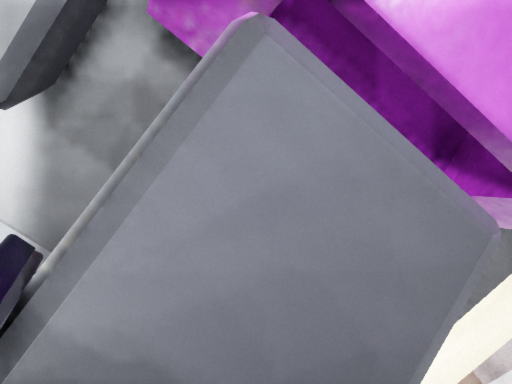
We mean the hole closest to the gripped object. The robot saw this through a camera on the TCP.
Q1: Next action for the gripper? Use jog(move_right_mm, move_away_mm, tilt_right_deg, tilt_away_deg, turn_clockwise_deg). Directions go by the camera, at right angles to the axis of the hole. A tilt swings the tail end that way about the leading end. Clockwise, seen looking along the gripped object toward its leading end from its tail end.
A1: jog(3.0, 7.8, 0, 3, 0)

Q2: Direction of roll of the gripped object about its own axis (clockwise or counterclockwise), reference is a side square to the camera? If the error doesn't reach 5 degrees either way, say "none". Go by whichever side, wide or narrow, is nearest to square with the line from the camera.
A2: Clockwise
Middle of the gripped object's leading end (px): (353, 131)
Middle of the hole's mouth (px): (383, 111)
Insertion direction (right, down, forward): [0.56, -0.82, 0.14]
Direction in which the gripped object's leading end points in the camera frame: [0.56, -0.80, 0.19]
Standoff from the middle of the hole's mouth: 11 mm
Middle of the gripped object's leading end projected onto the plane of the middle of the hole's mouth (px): (380, 90)
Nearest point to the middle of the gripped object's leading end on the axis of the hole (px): (358, 149)
